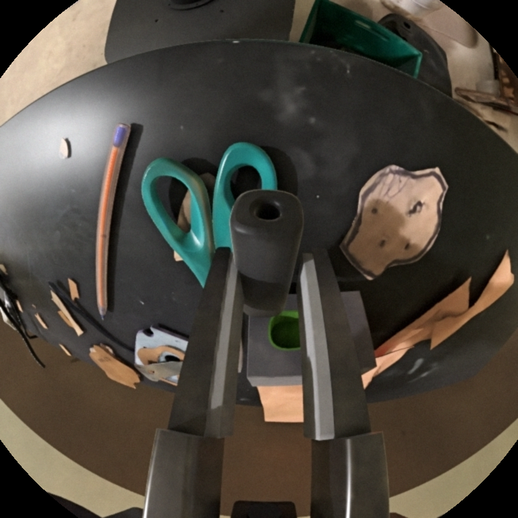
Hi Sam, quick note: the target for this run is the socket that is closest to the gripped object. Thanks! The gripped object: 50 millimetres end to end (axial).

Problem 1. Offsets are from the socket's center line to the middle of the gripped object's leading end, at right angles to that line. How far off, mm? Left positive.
13.4 mm

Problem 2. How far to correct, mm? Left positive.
-13.4 mm

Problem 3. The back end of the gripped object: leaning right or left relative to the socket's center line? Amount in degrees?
Right, 4°

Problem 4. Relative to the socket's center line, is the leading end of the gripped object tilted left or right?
Left

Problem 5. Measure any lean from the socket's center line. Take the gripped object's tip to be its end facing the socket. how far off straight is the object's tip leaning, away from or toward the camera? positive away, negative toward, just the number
+5°

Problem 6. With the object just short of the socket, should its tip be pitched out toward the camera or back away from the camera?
Out toward the camera

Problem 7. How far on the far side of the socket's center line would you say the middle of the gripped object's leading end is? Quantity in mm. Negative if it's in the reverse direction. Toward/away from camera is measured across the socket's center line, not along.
5.9

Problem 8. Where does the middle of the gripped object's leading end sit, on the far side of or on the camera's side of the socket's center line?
Far side
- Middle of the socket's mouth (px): (292,329)
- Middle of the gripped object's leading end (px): (263,298)
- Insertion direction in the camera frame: [0.05, 0.65, 0.76]
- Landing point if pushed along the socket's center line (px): (264,316)
